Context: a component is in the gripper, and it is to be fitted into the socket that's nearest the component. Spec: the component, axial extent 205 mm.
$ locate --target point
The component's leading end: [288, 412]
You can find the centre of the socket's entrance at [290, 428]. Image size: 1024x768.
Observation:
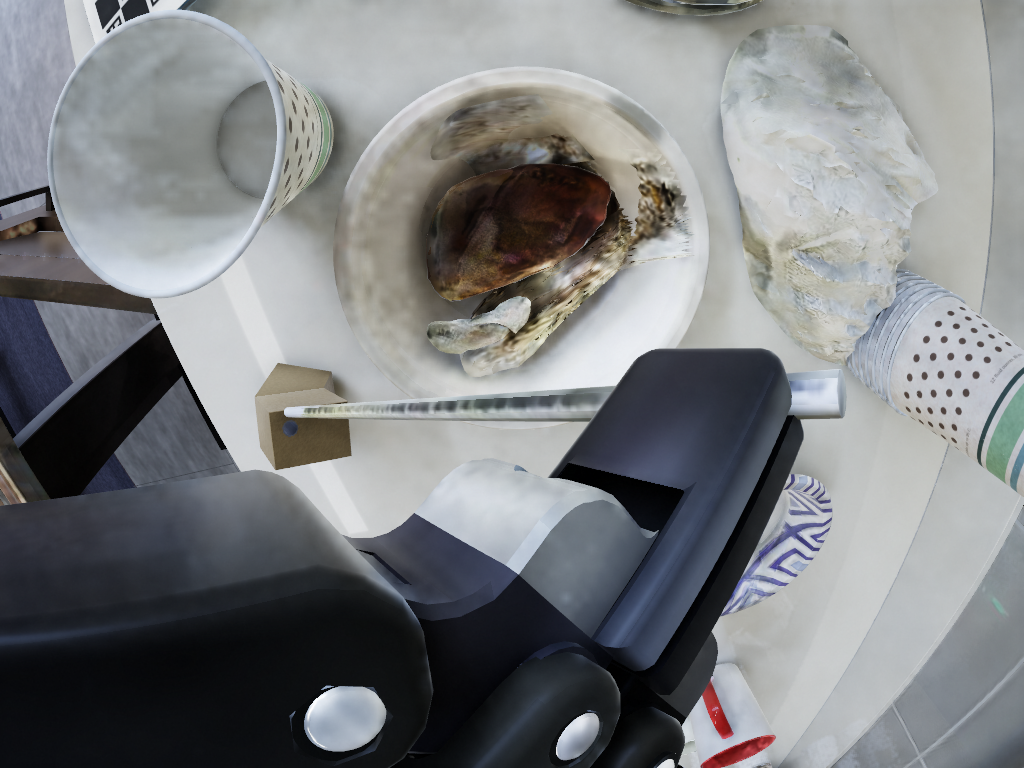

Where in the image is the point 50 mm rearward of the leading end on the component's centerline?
[327, 411]
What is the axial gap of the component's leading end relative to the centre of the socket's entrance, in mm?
3 mm
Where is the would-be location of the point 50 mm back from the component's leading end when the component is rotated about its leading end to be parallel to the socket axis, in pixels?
[321, 441]
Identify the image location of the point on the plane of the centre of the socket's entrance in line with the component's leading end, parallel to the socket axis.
[287, 410]
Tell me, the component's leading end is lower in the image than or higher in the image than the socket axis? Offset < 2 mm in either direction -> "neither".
Higher
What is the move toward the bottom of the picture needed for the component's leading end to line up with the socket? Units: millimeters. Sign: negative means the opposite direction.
8
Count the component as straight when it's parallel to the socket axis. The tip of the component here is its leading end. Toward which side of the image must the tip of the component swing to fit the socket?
Right
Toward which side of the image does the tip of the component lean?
Left
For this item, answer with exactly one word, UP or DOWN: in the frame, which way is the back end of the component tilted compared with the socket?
UP
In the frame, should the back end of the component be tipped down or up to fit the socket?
down
